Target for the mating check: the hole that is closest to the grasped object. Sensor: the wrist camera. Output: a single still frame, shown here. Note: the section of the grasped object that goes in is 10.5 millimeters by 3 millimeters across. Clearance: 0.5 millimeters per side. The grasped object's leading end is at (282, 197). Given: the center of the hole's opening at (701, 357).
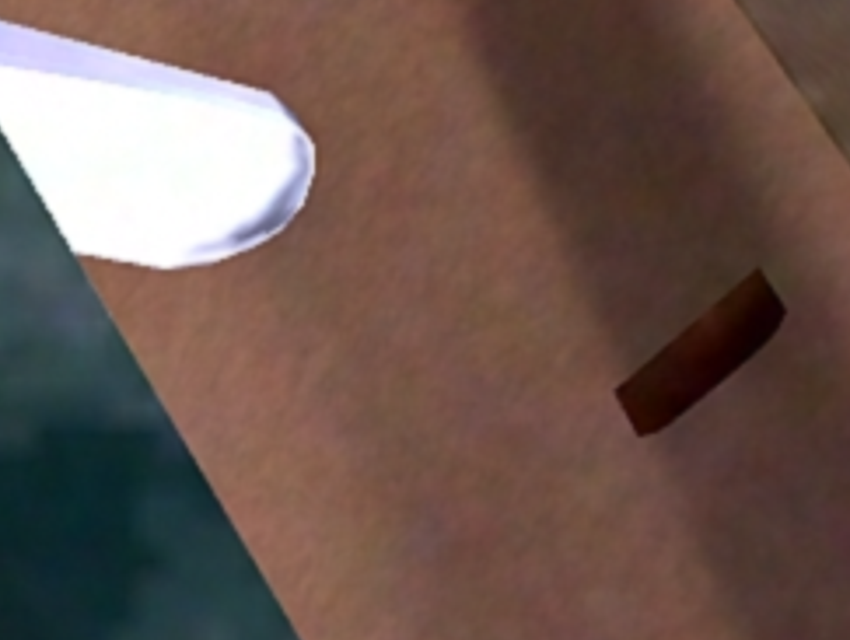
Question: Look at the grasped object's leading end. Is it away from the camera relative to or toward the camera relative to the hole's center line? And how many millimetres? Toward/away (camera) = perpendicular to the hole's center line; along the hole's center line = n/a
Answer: Away, 6 mm

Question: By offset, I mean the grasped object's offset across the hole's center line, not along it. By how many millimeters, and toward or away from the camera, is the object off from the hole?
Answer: 6 mm away from the camera.

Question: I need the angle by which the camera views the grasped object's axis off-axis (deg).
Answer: 43 deg

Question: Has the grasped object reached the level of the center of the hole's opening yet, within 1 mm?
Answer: No

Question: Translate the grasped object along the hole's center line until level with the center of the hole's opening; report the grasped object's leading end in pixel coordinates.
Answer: (614, 339)

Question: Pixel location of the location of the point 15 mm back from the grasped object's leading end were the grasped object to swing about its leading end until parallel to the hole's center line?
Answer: (76, 110)
